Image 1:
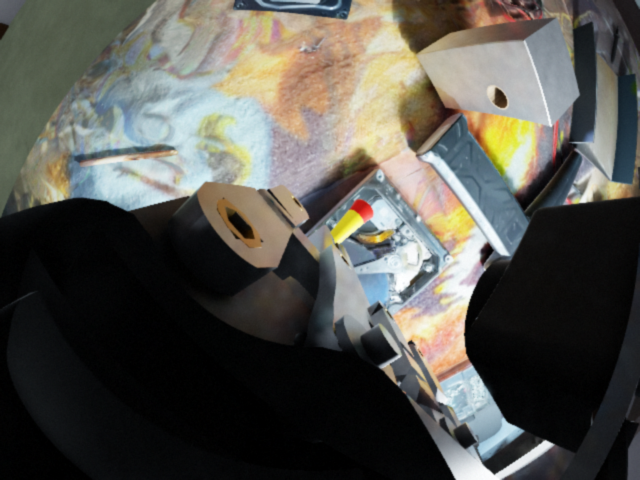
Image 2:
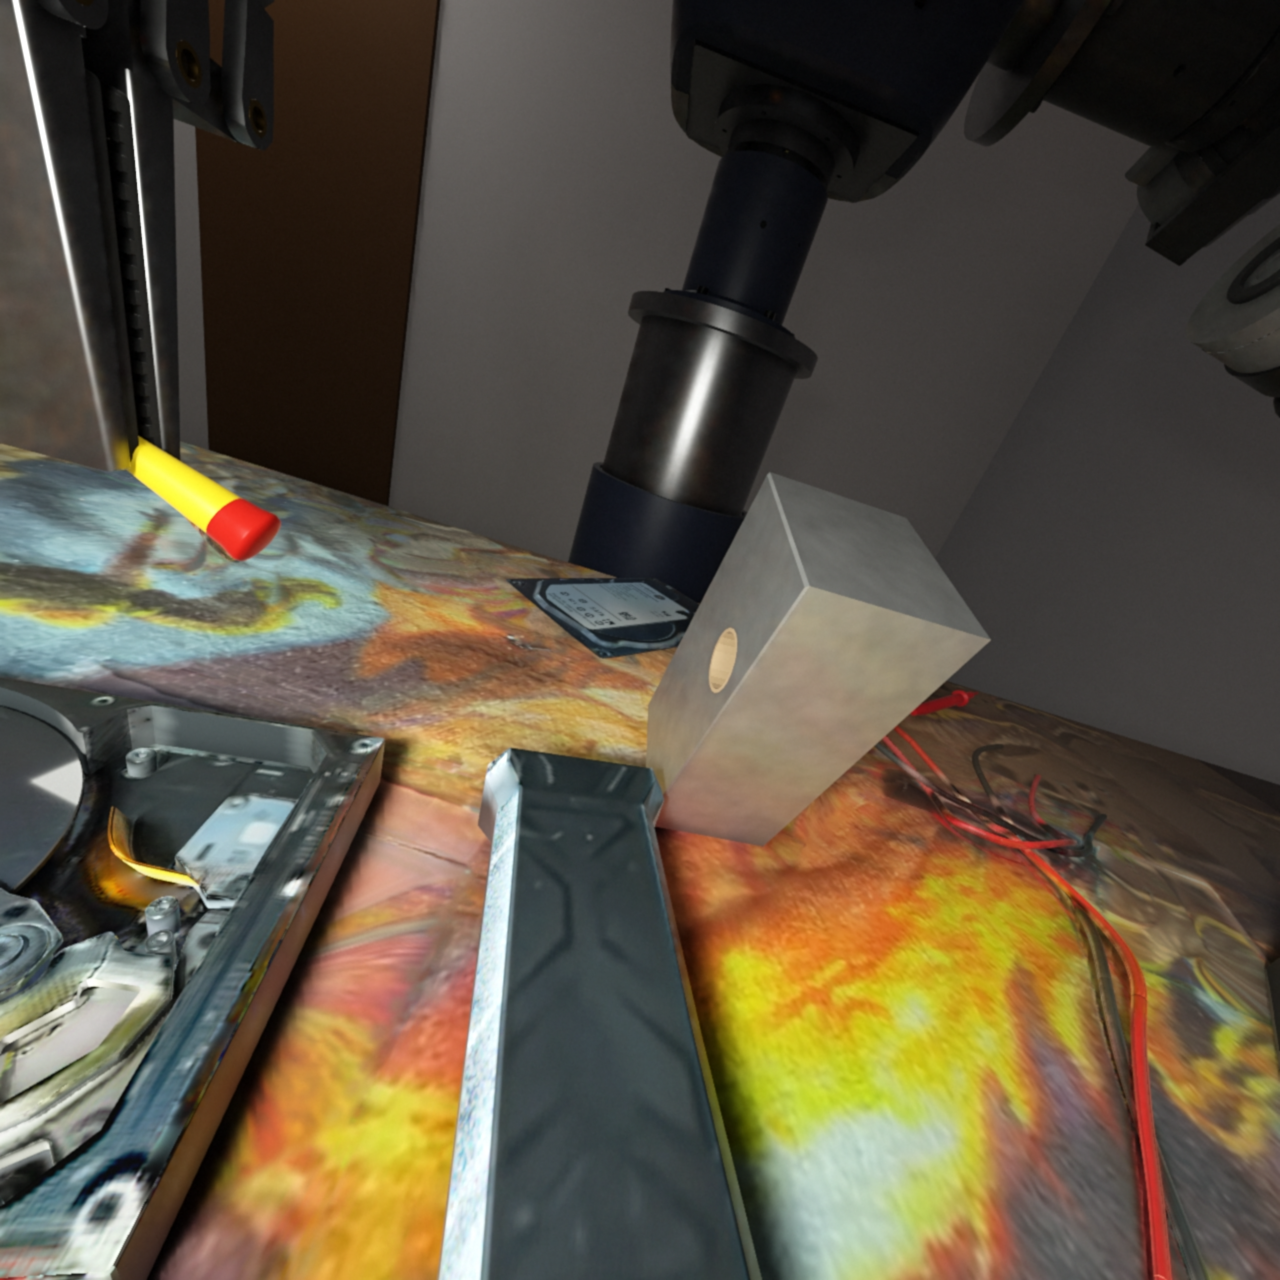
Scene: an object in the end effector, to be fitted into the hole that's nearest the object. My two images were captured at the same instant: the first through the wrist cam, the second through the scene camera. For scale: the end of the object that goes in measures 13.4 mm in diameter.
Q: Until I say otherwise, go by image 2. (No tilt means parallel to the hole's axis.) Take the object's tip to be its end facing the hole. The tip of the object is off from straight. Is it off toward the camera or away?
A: away
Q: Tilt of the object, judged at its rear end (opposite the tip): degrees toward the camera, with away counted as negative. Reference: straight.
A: 11°
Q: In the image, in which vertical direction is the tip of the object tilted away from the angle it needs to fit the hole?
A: Down
